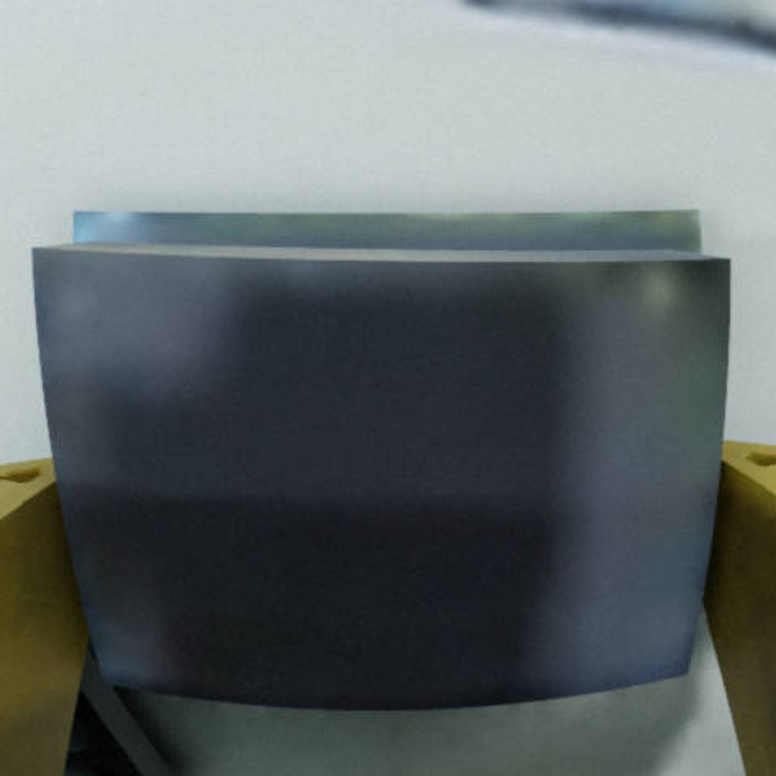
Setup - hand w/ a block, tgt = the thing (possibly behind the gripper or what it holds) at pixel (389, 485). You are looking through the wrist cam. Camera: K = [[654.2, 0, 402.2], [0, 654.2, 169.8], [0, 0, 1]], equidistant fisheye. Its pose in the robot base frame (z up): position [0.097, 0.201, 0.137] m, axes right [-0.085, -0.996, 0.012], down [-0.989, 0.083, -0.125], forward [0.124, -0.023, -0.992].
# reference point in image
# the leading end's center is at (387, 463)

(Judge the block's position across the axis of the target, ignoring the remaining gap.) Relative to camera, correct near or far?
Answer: Far
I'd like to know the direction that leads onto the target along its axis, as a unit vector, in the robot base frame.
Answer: [0.00, 0.00, -1.00]
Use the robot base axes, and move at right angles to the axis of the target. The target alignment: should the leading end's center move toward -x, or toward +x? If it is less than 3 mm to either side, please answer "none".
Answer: -x
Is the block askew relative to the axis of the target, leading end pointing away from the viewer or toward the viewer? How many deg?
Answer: Toward, 4 deg
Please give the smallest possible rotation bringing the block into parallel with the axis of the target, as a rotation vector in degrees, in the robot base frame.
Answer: [0, 4, 0]
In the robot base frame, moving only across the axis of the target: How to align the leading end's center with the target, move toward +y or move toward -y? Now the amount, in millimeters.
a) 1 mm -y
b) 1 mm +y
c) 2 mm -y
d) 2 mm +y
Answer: b
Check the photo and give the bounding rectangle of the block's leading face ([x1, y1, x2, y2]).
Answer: [94, 236, 674, 617]
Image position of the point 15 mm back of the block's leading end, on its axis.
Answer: (387, 505)
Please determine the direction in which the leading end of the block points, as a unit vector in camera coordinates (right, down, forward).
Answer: [-0.02, 0.05, 1.00]
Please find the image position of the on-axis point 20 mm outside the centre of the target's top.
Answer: (388, 530)
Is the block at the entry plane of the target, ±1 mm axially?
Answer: No
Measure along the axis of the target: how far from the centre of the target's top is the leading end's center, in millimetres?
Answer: 15 mm
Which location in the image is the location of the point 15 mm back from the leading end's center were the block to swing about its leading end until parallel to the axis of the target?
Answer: (386, 497)
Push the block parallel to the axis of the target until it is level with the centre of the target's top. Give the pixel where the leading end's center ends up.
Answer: (388, 437)
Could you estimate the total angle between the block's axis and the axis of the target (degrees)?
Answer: 4 deg
